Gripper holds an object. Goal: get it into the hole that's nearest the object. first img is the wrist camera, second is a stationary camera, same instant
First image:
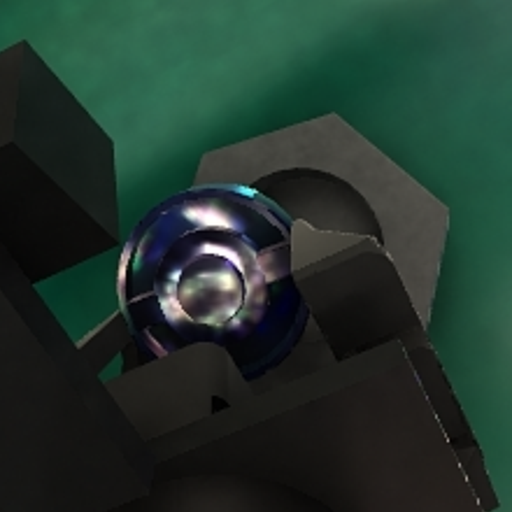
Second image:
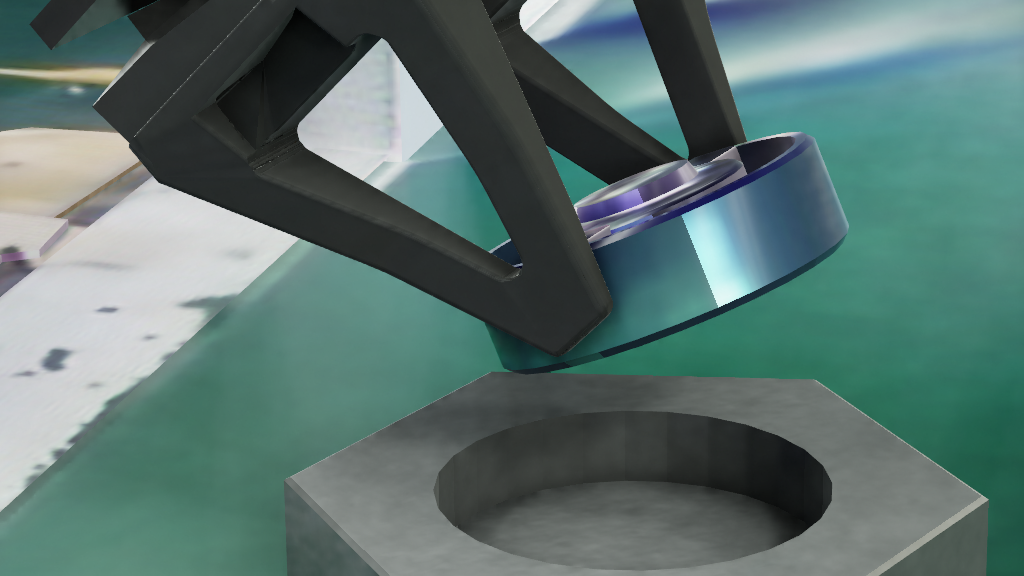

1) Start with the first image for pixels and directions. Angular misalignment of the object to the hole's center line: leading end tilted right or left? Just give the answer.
Left
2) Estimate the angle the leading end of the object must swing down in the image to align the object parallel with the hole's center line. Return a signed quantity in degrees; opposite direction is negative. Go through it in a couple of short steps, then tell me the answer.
Leading end at (221, 273)
20 mm back along its center line: (211, 288)
If it were straight, that would be at (202, 263)
The difference has a component of 24.7 px down in the image
At about 3.12 px/mm, that's 24.7 / 3.12 = 7.9 mm
Its back end leans asin(7.9 / 20) = 23° that way, so its leading end points up in the image
Final answer: 23
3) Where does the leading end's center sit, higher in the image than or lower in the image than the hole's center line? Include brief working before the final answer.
Leading end at (221, 273), hole at (295, 250)
Gap along the axis ≈ 24.5 mm
Pushed straight in, it lands at (241, 283)
Its miss has a component of 29.6 px down in the image
Scale that way ≈ 2.58 px/mm
Offset = 29.6 / 2.58 = 11.5 mm
Final answer: Lower
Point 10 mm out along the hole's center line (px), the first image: (290, 245)
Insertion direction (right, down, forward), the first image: [0.30, 0.39, 0.87]
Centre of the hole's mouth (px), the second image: (632, 486)
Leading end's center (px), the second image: (677, 302)
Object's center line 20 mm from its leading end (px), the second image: (635, 197)
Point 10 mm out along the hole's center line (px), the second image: (632, 432)
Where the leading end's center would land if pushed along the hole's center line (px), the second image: (677, 432)
